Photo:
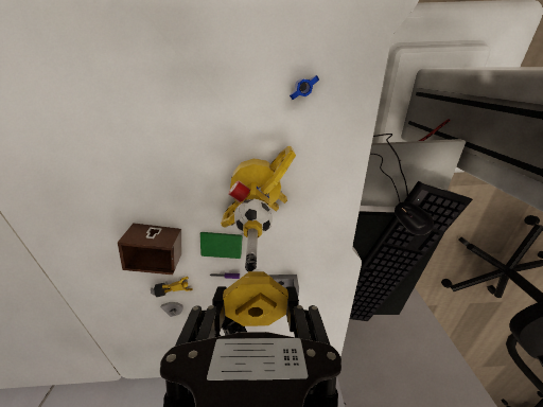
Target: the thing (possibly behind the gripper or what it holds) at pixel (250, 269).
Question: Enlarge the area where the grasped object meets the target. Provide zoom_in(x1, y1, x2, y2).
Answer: zoom_in(190, 220, 300, 330)
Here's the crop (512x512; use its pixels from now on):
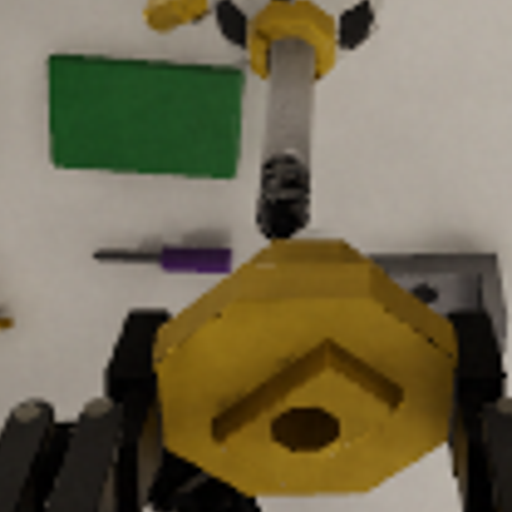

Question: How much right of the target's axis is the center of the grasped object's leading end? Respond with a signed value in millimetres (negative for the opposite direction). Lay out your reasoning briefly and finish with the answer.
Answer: Leading end at (309, 295), target at (282, 230)
Gap along the axis ≈ 12.4 mm
Pushed straight on, it lands at (310, 242)
Its miss has a component of 28.7 px right
Scale that way ≈ 5.33 px/mm
Offset = 28.7 / 5.33 = 5.4 mm
Answer: 5.4

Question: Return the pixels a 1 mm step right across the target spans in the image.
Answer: 5.4

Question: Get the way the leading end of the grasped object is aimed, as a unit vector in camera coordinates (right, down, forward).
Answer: [-0.04, -0.49, 0.87]

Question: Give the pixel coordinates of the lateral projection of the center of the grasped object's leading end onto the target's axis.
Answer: (279, 283)
